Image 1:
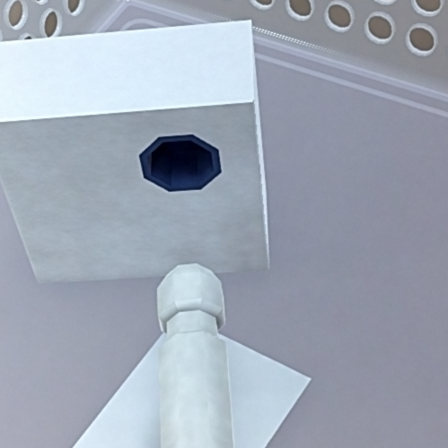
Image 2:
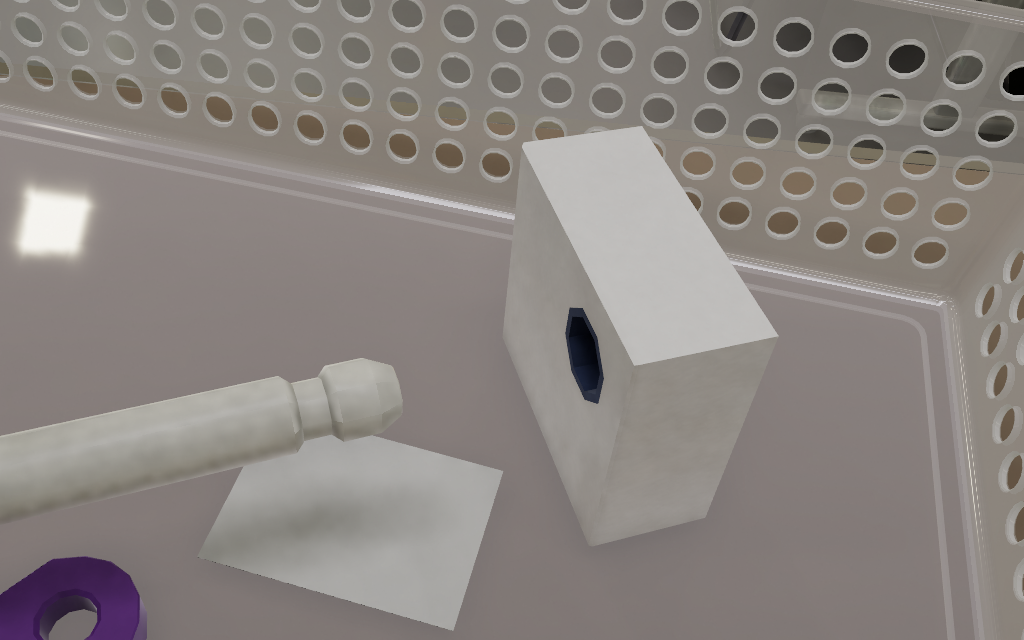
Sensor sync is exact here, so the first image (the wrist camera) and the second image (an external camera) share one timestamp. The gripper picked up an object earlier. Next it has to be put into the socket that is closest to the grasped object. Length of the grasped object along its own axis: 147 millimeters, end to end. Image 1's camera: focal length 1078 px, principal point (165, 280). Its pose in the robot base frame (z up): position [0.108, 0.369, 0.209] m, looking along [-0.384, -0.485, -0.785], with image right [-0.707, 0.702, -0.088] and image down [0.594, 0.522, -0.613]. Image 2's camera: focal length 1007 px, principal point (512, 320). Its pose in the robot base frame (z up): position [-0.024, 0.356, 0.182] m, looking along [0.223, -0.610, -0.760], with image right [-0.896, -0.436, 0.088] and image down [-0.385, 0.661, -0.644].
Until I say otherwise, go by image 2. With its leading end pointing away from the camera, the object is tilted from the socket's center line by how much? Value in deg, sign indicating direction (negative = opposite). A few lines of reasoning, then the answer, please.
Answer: Leading end at (395, 389)
50 mm back along its center line: (68, 464)
If it were straight, that would be at (69, 454)
The difference has a component of 3.3 px toward the camera
At about 1.22 px/mm, that's 3.3 / 1.22 = 2.7 mm
Its tail end leans asin(2.7 / 50) = 3° that way, so its leading end points away from the camera
Answer: 3
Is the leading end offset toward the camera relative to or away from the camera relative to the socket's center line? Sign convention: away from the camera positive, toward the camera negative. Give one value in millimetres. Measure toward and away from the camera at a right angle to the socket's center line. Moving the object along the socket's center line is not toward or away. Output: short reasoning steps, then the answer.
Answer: Image 2: leading end at (395, 389), socket at (583, 355)
Image 1: leading end at (189, 277), socket at (180, 163)
Let g be the gap along the axis, d the offset away from image 2's camera, and s the offset downward in image 2
s ≈ -0.5 mm
In image 2 it looks 31.1 mm out along the axis: 0.95 g + 0.32 d = 31.1
In image 1 it looks 2.3 mm across the axis (right is positive): -0.5 d + 0.87 s = 2.3
Solving: g = 34.6 mm, d = -5.5 mm
Answer: -5.5
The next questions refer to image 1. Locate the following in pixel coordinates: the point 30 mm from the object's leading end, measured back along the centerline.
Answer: (196, 410)
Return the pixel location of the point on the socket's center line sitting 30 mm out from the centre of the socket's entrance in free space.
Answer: (177, 274)
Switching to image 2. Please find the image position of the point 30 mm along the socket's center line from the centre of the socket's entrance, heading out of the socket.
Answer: (419, 388)
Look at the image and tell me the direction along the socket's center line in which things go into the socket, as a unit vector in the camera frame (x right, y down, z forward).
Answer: [0.95, -0.18, 0.26]
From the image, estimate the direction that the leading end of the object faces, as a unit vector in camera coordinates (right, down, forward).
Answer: [0.93, -0.20, 0.31]
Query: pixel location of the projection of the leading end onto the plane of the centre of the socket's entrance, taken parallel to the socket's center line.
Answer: (593, 349)
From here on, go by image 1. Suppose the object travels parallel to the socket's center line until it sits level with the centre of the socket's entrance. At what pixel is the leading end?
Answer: (191, 147)
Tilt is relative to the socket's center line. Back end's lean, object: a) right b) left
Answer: a
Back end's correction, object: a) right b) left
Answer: b
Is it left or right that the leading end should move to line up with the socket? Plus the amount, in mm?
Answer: left, 2.3 mm
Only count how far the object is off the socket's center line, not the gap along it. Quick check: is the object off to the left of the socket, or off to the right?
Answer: It's off to the right.
